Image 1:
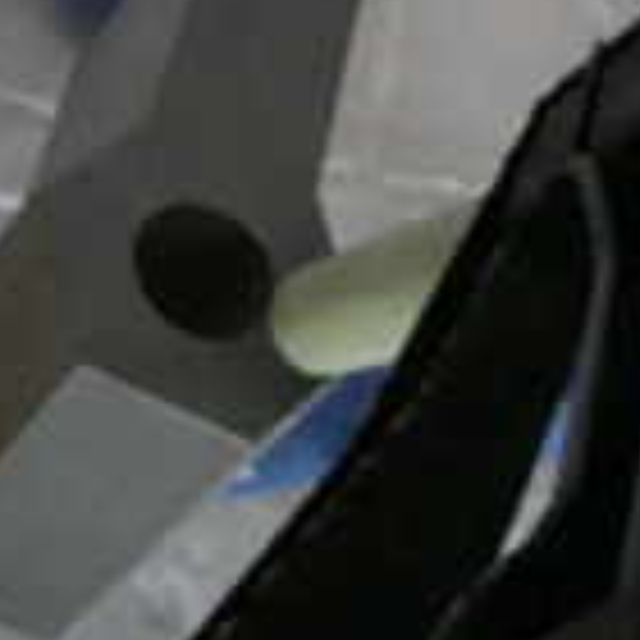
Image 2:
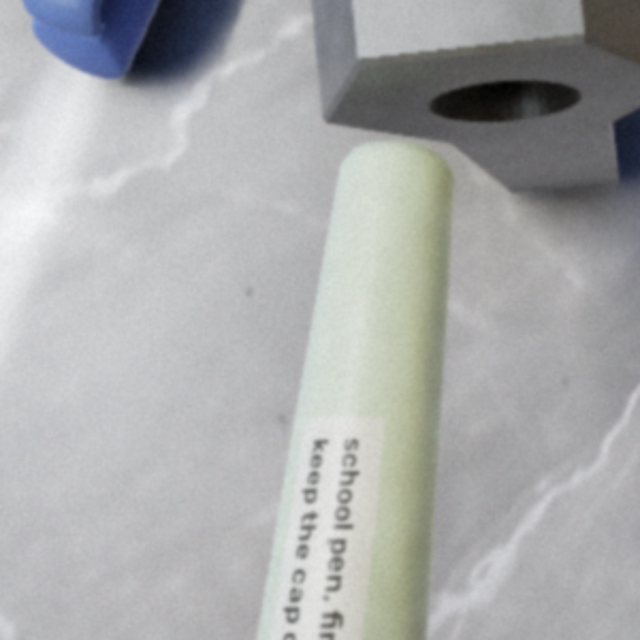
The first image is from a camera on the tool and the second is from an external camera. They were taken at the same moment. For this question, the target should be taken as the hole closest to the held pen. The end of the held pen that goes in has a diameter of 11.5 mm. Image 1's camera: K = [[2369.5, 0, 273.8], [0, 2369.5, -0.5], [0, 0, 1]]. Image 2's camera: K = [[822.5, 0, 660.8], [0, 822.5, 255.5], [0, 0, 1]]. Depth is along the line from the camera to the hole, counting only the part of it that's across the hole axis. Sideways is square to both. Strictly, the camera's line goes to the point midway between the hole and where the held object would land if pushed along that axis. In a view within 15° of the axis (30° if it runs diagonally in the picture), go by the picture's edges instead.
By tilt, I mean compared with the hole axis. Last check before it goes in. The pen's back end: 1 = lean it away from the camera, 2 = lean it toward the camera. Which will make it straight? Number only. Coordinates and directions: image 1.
1
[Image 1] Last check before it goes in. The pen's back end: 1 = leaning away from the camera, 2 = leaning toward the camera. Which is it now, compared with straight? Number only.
2
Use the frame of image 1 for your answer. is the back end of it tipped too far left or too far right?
right
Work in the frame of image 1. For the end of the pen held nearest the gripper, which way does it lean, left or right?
right
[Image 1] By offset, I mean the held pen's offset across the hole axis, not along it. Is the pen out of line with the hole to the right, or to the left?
right
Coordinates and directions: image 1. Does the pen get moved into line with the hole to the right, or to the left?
left
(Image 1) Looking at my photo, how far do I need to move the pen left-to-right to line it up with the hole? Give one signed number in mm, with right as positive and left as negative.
-10 mm
